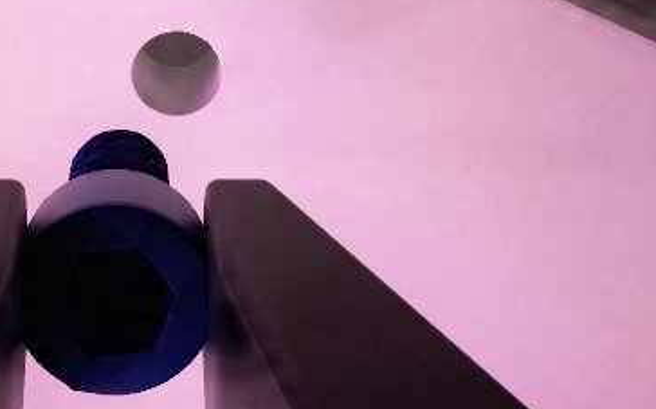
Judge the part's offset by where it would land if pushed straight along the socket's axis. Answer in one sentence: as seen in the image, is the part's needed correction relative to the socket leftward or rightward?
Its needed correction is rightward.
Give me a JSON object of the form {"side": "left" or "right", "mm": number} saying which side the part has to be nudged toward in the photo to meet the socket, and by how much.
{"side": "right", "mm": 5.0}
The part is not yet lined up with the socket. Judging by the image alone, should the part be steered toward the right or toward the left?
Toward the right
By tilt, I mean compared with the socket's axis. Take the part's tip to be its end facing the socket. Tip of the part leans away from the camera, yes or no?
Yes
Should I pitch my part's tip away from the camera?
No.
